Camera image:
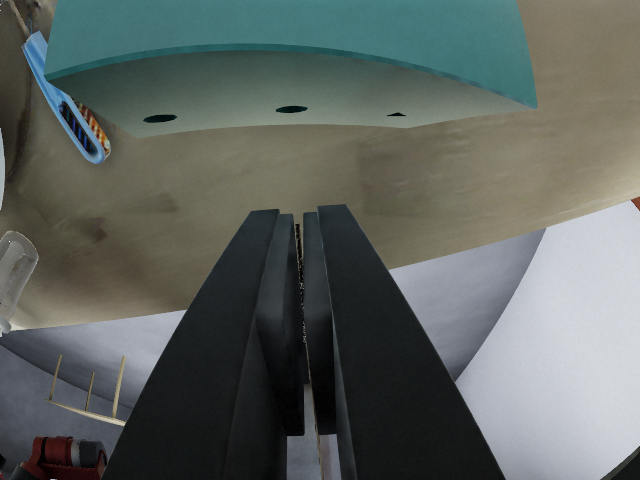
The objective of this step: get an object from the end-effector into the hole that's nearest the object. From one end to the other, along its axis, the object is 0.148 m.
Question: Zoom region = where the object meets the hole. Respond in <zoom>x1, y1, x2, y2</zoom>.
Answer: <zoom>190, 70, 430, 310</zoom>
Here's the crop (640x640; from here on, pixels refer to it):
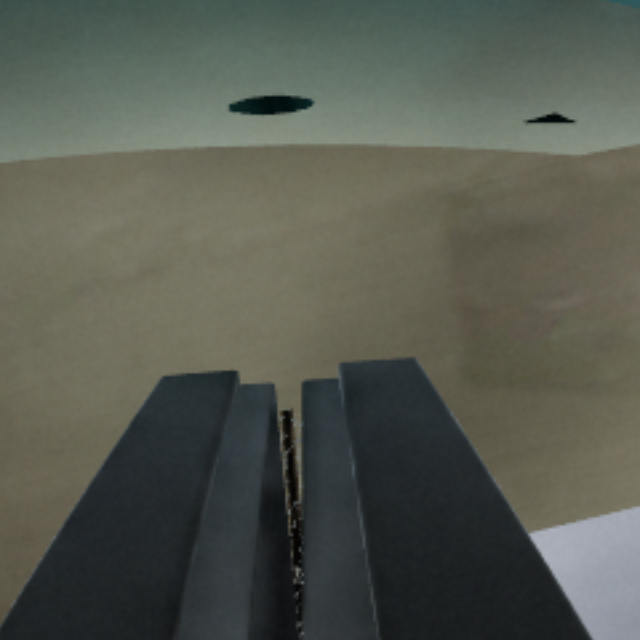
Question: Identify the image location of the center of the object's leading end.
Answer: [286, 408]
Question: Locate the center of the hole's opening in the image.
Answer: [270, 105]
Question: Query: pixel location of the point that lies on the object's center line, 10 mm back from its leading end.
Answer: [295, 520]
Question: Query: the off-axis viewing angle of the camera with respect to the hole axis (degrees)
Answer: 77°
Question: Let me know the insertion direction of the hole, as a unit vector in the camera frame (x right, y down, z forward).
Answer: [-0.06, -0.97, -0.23]
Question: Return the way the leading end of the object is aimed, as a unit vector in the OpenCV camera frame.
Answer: [-0.07, -0.98, -0.18]
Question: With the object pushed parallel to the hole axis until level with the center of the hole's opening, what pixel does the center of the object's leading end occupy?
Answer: [266, 106]
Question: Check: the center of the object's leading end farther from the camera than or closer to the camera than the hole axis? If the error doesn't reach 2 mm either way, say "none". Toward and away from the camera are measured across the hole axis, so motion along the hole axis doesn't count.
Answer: none
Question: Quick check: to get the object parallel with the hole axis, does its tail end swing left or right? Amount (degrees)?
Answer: 0°
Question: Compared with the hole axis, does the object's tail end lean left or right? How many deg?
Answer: 0°
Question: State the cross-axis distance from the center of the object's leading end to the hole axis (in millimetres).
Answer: 0.4 mm
